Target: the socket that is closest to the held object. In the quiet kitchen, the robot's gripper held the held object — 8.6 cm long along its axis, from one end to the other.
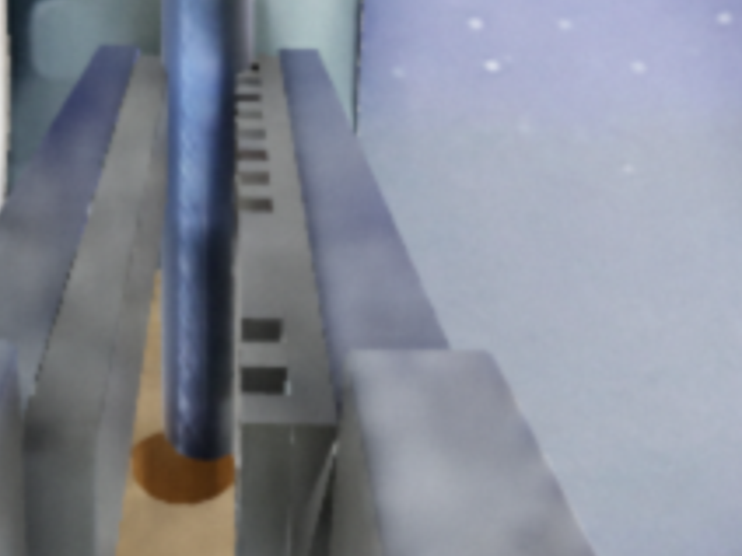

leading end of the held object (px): x=205, y=430
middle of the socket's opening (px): x=185, y=464
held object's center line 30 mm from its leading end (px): x=209, y=114
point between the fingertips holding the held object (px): x=207, y=114
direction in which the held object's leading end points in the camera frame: [-0.01, 0.99, 0.17]
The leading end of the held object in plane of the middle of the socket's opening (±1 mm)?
yes
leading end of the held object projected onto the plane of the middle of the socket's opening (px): x=205, y=439
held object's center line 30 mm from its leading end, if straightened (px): x=210, y=110
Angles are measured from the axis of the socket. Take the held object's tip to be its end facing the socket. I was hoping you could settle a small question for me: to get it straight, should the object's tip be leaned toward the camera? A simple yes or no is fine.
Yes
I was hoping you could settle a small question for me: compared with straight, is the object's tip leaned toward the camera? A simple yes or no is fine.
No
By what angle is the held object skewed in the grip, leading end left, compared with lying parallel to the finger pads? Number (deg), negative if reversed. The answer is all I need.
-1
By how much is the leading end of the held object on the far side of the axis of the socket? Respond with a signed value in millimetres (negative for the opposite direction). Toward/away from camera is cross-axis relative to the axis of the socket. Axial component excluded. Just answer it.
5
